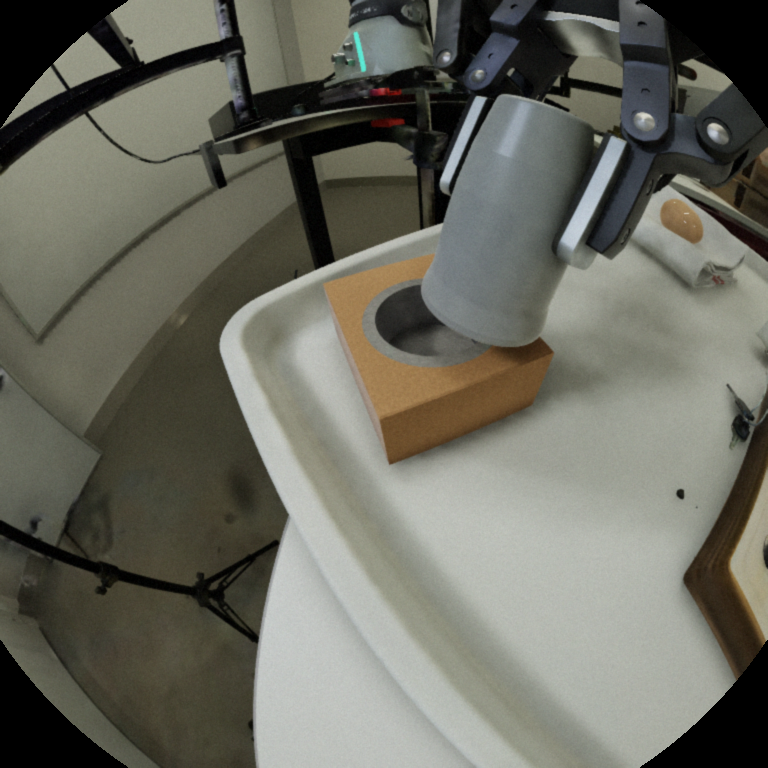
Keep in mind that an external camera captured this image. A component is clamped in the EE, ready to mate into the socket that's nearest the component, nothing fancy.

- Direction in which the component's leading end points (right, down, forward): [-0.10, 0.63, 0.77]
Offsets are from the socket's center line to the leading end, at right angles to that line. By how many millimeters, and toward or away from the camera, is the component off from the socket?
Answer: 9.2 mm toward the camera.
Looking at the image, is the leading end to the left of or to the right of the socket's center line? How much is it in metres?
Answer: Right, 0.0200 m
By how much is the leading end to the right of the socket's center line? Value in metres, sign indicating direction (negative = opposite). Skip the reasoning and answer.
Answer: +0.0200
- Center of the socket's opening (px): (431, 315)
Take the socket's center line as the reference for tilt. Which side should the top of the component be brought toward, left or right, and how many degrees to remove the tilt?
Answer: Left, 11°
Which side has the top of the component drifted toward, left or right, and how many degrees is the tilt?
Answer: Right, 11°
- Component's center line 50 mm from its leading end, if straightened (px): (496, 165)
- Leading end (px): (483, 303)
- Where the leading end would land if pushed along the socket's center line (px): (479, 334)
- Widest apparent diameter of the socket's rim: 113 px
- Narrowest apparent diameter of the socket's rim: 72 px
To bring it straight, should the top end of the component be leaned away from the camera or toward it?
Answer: Lean it 3 degrees toward the camera.
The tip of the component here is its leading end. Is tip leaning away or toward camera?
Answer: toward
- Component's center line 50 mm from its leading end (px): (528, 170)
